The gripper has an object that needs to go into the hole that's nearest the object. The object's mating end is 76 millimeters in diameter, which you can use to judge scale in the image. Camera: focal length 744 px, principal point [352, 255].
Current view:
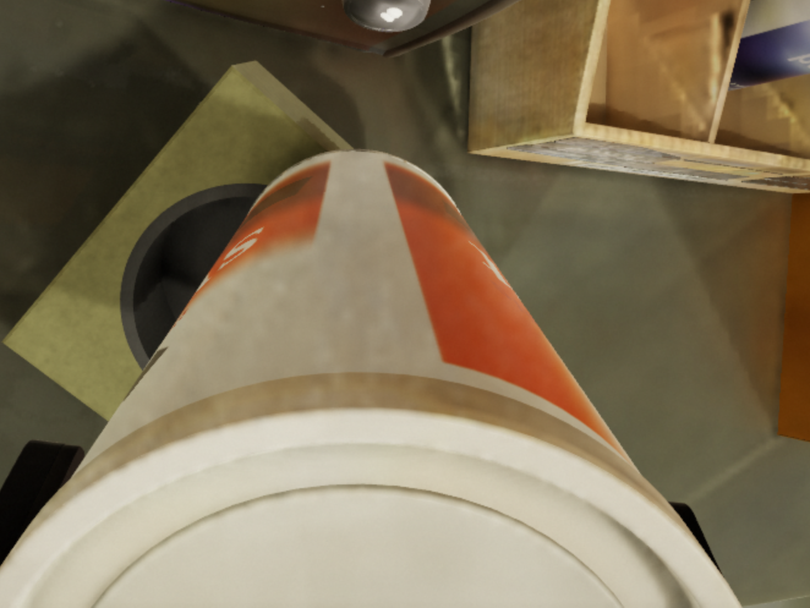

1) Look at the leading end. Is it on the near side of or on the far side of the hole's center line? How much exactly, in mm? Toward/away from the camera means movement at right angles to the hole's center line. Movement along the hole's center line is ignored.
Near side, 23 mm
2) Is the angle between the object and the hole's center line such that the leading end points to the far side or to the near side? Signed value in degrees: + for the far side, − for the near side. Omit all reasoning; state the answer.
1
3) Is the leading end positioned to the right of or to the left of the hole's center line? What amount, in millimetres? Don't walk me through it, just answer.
Right, 31 mm
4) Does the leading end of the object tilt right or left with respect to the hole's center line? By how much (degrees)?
Right, 1 degree
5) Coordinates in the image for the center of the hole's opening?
[250, 311]
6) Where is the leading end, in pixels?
[354, 266]
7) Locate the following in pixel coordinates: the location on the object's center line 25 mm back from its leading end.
[354, 289]
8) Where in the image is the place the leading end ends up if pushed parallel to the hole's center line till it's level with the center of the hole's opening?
[354, 264]
